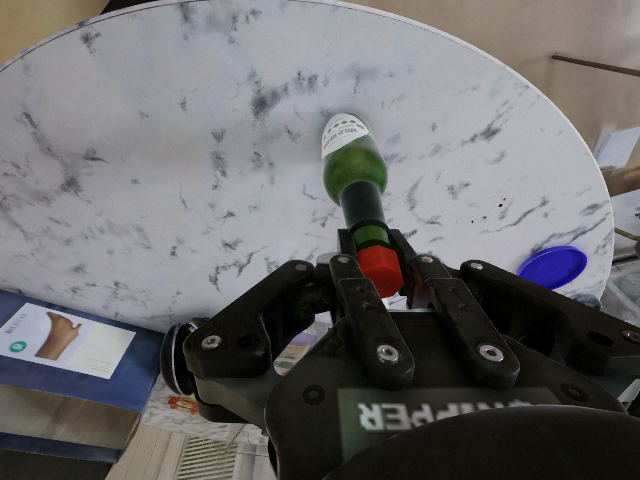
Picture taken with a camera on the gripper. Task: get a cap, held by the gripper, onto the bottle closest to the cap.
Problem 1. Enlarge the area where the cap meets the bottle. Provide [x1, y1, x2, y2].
[330, 200, 430, 300]
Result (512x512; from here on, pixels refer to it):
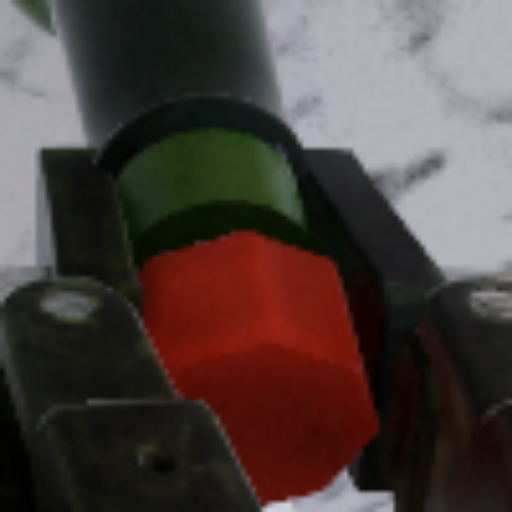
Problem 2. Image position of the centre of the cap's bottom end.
(227, 325)
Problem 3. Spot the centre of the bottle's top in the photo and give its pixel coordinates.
(217, 278)
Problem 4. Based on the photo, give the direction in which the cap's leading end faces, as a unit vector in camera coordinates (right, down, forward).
[-0.01, -0.62, 0.78]
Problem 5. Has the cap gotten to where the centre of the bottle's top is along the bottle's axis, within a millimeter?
no
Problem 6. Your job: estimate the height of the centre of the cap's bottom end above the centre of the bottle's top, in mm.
4.8 mm
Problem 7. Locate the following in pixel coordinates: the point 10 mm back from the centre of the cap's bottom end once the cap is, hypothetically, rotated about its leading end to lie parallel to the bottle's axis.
(244, 399)
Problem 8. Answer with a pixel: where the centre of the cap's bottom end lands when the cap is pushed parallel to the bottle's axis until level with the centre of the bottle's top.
(220, 293)
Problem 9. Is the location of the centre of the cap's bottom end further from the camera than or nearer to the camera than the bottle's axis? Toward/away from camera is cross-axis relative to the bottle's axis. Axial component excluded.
further
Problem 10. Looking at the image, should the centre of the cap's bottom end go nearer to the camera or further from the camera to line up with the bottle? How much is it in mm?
nearer, 2.2 mm
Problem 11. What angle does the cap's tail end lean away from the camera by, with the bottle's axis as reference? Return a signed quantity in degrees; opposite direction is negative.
-1
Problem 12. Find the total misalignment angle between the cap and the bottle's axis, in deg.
1°
